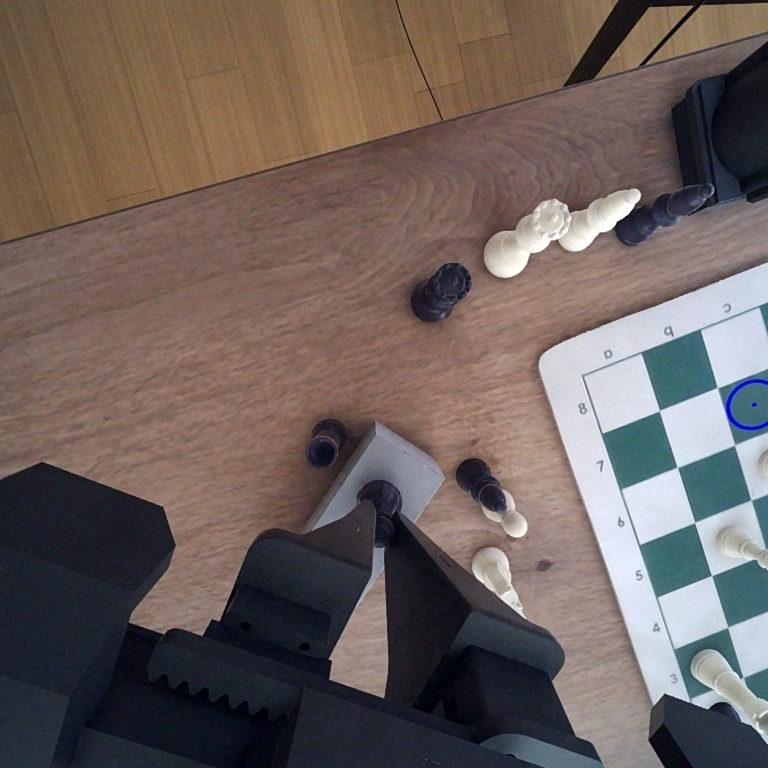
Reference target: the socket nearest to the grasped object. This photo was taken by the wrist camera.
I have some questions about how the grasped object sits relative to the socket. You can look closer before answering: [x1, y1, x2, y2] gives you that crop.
[320, 410, 460, 550]
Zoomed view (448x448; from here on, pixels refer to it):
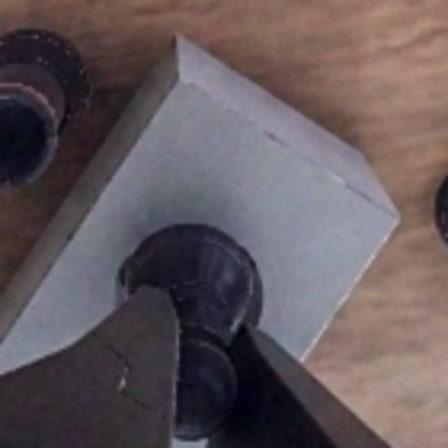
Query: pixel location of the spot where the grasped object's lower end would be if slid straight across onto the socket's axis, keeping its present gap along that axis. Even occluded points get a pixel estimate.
(188, 308)
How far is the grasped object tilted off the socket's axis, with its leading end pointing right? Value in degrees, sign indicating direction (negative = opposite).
1
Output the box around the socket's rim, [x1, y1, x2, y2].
[112, 224, 263, 371]
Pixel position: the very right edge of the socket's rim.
(263, 293)
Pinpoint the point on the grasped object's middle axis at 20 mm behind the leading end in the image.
(189, 362)
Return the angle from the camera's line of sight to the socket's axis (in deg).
24°
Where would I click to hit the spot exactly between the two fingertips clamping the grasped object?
(201, 331)
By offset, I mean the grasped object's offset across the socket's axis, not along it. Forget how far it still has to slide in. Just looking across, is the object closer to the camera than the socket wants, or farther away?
closer
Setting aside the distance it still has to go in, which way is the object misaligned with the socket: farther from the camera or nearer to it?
Nearer
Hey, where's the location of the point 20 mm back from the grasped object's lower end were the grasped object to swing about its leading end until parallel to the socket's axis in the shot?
(192, 341)
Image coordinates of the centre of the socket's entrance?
(188, 298)
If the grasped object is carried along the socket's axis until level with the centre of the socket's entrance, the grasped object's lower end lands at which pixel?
(188, 270)
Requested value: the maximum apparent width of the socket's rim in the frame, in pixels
151 px
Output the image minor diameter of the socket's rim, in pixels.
145 px
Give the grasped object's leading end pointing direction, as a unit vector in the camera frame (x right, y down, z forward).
[-0.02, -0.24, 0.97]
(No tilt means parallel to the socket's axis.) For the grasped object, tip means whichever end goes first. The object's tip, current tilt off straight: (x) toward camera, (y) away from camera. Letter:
x
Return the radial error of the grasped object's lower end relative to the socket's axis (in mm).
5 mm
